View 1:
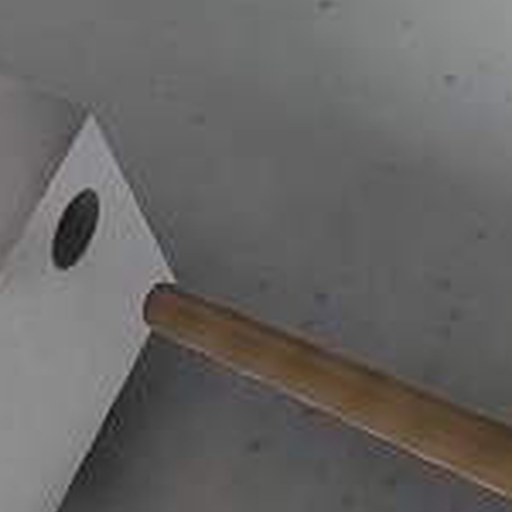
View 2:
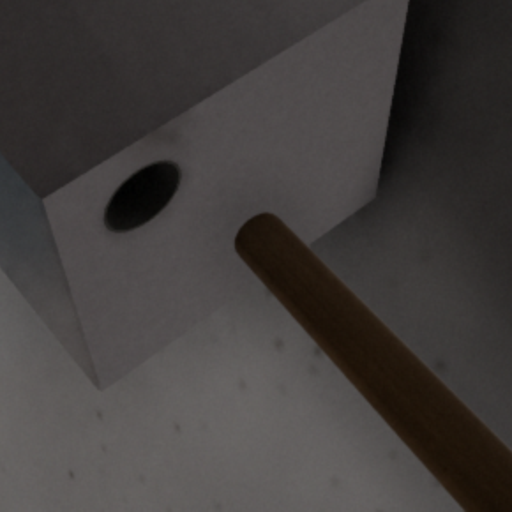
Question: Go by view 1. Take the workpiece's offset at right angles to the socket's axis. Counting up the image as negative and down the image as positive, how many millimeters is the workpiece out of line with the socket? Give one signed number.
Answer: +3 mm
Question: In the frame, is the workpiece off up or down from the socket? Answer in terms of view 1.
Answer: down
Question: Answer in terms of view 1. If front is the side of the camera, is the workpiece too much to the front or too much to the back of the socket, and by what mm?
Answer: Too much to the back, 5 mm.
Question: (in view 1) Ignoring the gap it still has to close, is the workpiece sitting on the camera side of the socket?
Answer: No
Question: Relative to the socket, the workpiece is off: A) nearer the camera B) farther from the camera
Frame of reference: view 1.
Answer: B
